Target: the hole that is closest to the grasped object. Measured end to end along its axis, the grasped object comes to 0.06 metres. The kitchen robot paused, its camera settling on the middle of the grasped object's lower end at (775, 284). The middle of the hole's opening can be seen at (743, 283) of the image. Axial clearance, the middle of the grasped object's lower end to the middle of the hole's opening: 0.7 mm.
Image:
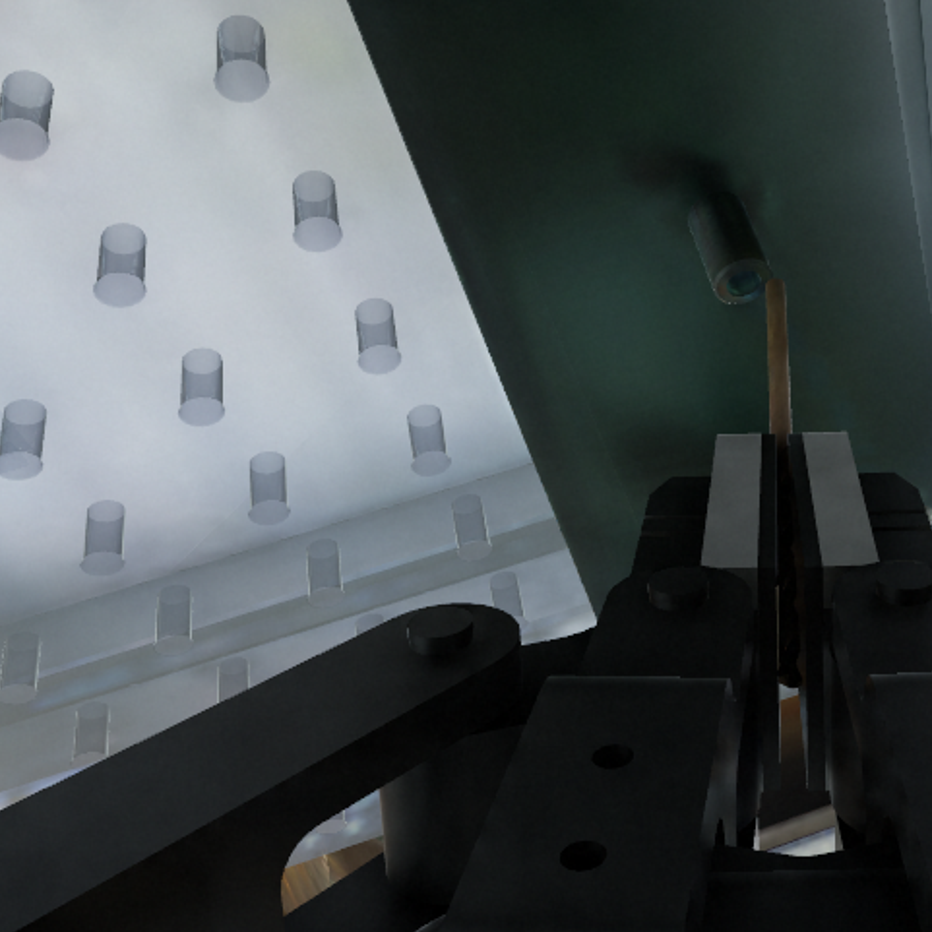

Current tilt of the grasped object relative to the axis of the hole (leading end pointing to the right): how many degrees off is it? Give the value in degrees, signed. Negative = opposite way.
13
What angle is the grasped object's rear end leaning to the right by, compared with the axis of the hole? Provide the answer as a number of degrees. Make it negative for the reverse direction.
-13
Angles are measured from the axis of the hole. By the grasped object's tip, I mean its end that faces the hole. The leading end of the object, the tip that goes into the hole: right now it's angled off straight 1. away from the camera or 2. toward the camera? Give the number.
1
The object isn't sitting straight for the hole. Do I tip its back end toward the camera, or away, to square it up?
Away
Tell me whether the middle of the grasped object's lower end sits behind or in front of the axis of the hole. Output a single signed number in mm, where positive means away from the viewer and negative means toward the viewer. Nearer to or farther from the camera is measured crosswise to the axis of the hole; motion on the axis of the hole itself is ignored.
1.6
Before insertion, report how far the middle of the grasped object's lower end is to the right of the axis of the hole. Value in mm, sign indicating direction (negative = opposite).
3.8
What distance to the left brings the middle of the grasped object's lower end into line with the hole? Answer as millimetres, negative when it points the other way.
3.8
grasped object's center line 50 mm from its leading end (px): (787, 601)
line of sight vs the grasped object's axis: 40°
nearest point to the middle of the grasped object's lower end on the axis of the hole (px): (745, 287)
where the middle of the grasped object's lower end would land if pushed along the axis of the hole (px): (773, 280)
